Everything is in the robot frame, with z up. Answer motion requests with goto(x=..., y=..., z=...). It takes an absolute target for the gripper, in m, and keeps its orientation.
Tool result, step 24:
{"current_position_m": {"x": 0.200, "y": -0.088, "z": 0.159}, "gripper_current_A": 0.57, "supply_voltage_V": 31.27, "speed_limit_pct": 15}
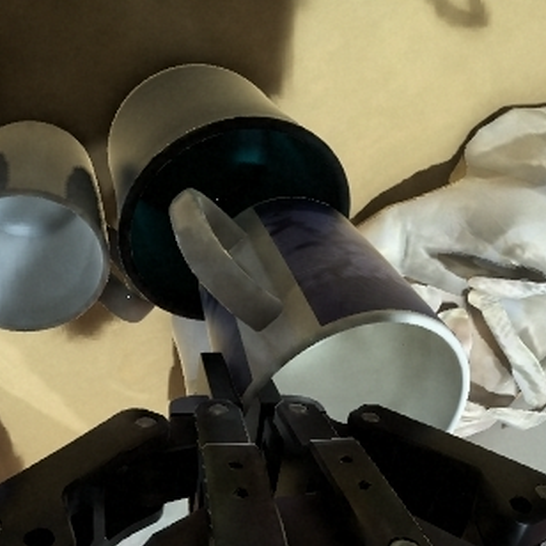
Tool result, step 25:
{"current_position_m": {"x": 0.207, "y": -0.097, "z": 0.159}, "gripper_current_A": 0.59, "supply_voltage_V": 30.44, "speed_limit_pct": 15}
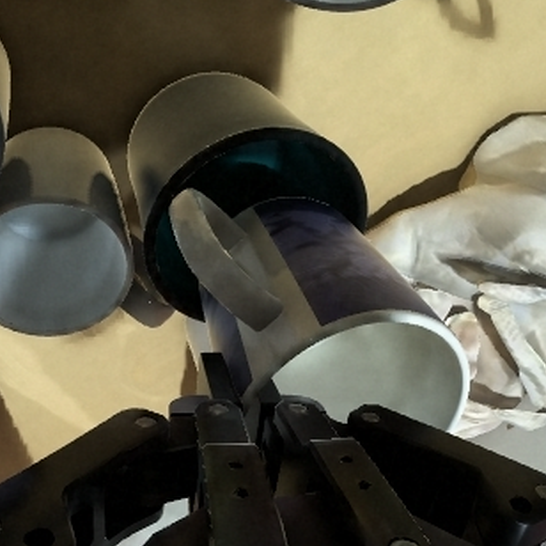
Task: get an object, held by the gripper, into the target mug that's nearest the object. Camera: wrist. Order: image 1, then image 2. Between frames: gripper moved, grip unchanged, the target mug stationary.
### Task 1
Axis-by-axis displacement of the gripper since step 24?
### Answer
{"x": 0.007, "y": -0.009, "z": 0.000}

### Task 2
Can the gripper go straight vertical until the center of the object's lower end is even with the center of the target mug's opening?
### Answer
goto(x=0.207, y=-0.097, z=0.149)

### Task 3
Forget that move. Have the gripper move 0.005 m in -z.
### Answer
goto(x=0.207, y=-0.097, z=0.154)
